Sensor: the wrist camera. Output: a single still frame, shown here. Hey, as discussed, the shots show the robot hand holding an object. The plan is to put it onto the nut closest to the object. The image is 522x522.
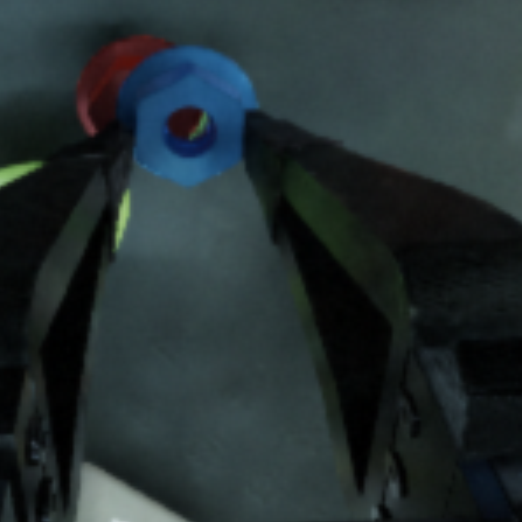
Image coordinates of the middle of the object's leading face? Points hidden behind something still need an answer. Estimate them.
[186, 113]
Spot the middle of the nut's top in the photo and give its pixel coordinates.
[142, 116]
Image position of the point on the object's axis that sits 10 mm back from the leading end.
[188, 127]
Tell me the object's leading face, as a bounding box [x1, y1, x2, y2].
[116, 44, 257, 178]
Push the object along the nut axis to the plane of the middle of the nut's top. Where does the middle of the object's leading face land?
[186, 110]
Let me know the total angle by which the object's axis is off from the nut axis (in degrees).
4
